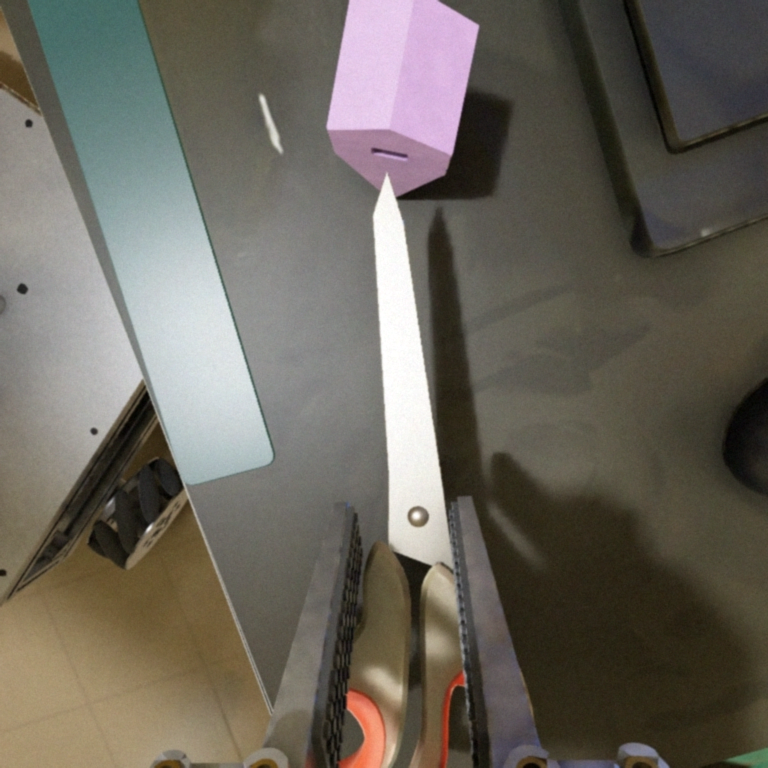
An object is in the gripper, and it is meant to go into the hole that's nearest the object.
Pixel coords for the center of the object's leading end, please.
x=387, y=171

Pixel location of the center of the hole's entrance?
x=389, y=154

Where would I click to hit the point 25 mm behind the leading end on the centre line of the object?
x=389, y=254

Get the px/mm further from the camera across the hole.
1.0

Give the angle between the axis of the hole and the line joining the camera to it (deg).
73.1

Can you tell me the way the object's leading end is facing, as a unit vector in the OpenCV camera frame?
[-0.03, -0.99, -0.11]

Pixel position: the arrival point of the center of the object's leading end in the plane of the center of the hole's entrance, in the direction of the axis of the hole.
x=390, y=152

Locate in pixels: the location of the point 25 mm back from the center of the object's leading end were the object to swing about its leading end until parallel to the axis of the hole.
x=371, y=253

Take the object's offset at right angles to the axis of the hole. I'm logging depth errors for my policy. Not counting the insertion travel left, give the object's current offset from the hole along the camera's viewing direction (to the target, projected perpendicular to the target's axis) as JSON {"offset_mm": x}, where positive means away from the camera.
{"offset_mm": -2}

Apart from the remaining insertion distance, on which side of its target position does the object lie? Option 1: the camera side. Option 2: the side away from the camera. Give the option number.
1
